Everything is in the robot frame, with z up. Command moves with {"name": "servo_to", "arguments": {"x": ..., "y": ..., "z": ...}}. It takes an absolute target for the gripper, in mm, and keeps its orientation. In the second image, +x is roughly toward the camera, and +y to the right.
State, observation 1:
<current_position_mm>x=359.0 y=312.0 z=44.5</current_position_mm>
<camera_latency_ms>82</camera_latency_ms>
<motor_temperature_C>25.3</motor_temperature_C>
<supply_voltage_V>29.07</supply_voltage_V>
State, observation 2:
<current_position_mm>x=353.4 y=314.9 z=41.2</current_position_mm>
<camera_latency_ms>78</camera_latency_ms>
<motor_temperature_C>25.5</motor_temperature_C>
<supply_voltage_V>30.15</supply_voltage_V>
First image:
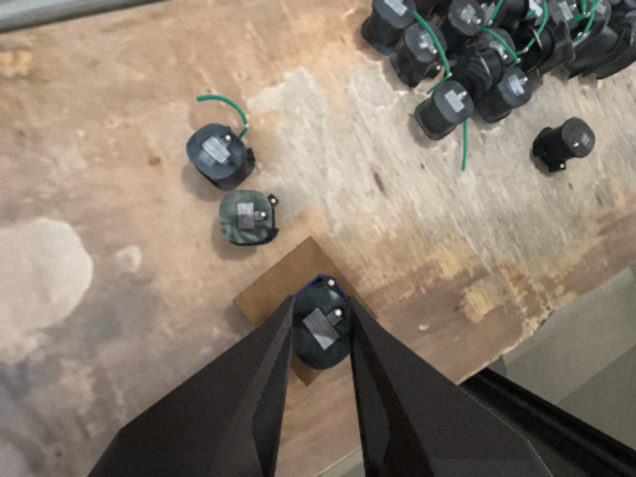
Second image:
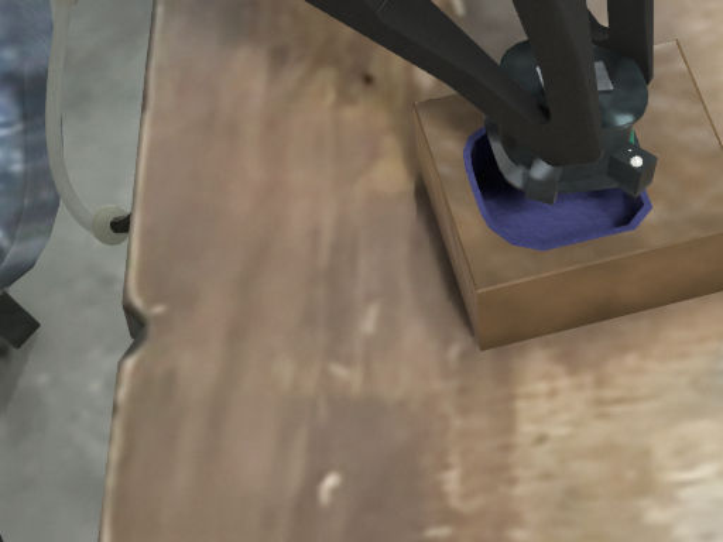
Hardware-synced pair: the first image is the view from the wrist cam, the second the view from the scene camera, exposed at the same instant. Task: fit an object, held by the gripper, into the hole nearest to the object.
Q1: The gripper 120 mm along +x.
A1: {"name": "servo_to", "arguments": {"x": 473.4, "y": 314.9, "z": 41.2}}
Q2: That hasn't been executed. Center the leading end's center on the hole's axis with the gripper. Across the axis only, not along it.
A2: {"name": "servo_to", "arguments": {"x": 351.9, "y": 312.4, "z": 41.2}}
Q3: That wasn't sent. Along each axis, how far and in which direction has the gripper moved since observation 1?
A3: x=-5.6 y=2.9 z=-3.3
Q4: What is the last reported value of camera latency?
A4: 78 ms
